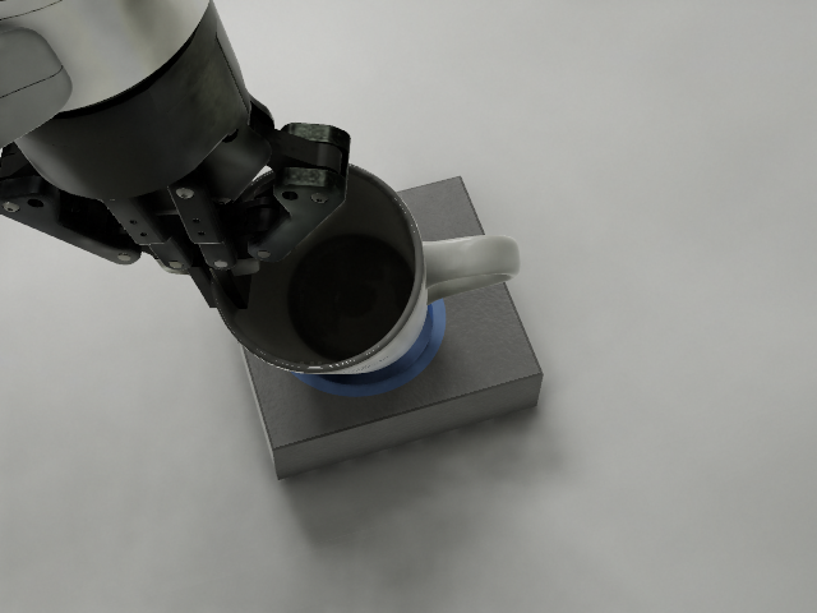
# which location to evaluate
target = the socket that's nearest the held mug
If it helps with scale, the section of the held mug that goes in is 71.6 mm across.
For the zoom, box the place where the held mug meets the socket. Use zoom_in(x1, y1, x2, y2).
zoom_in(100, 90, 600, 590)
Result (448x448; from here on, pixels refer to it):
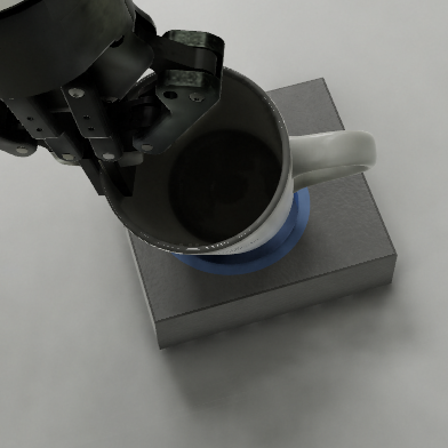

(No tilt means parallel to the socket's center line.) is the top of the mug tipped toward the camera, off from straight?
yes

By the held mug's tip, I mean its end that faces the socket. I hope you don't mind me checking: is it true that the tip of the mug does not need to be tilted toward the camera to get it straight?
No

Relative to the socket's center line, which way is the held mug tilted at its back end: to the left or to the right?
Left

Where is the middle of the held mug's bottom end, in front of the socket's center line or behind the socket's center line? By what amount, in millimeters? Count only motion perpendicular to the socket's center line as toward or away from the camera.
0.0 mm

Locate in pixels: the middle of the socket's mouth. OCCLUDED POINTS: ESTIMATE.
(230, 203)

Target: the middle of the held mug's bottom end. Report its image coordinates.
(229, 189)

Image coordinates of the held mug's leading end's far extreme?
(223, 126)

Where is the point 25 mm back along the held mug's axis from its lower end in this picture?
(223, 184)

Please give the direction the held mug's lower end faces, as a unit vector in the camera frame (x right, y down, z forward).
[0.09, 0.11, 0.99]

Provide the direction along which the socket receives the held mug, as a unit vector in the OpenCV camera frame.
[-0.01, 0.51, 0.86]

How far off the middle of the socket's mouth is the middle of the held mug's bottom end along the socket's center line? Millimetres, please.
14.8 mm

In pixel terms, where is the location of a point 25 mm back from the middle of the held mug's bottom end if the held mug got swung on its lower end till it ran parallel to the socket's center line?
(228, 165)

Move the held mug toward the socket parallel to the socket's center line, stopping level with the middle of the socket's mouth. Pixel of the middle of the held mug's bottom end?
(230, 203)
